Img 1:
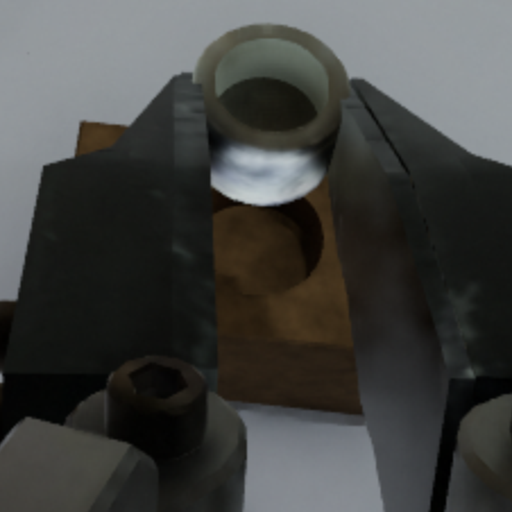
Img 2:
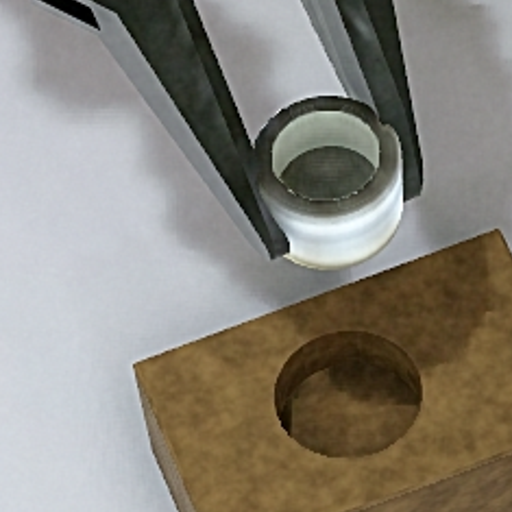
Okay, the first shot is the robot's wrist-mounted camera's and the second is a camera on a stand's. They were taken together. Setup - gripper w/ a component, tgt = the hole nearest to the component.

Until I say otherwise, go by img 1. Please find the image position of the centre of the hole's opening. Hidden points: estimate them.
(257, 234)
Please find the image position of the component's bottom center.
(260, 150)
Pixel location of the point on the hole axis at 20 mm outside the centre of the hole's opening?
(276, 146)
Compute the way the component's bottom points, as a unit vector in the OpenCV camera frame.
[-0.06, 0.54, 0.84]
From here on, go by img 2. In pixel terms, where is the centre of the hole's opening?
(347, 393)
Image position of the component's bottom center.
(331, 217)
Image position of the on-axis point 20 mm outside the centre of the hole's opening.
(335, 297)
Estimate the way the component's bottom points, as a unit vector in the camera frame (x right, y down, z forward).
[0.15, 0.51, 0.85]
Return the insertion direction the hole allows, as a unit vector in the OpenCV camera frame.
[0.16, 0.51, 0.84]
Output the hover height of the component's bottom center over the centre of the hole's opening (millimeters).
26.7
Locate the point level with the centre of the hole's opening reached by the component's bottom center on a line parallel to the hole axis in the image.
(348, 350)
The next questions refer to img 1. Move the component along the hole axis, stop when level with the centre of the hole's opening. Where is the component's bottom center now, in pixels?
(236, 270)
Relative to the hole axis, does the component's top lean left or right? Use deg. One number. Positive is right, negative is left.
-1
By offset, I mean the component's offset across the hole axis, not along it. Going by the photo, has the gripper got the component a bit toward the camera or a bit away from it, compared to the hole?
A bit toward the camera, 5.3 mm.
